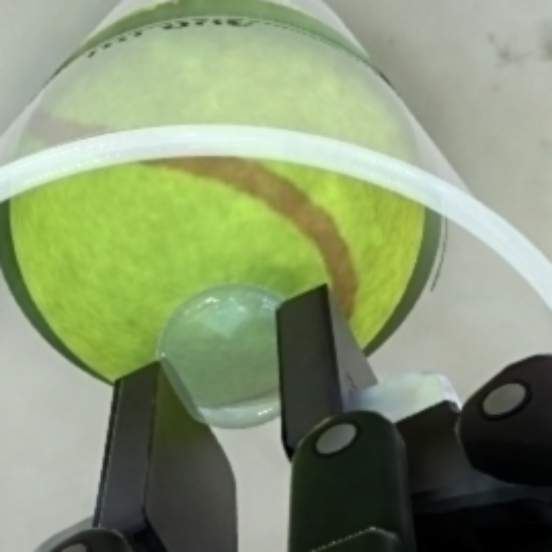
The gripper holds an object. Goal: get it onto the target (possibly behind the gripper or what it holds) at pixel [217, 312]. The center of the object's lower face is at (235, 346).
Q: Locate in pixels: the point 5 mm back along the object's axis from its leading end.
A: (235, 363)

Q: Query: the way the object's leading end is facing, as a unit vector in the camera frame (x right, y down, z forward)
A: [-0.07, -0.28, 0.96]

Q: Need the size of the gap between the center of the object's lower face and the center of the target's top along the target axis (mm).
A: 5.7 mm

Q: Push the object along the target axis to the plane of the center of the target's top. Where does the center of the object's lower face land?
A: (235, 322)

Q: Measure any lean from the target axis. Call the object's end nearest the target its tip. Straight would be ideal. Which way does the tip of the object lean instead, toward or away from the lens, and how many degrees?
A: Away from the lens, 7°

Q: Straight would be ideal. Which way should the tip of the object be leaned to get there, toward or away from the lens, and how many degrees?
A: Toward the lens, 7°

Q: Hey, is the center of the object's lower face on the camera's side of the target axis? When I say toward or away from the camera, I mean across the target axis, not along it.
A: No

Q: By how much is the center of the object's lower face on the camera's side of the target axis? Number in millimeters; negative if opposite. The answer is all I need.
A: -1.7
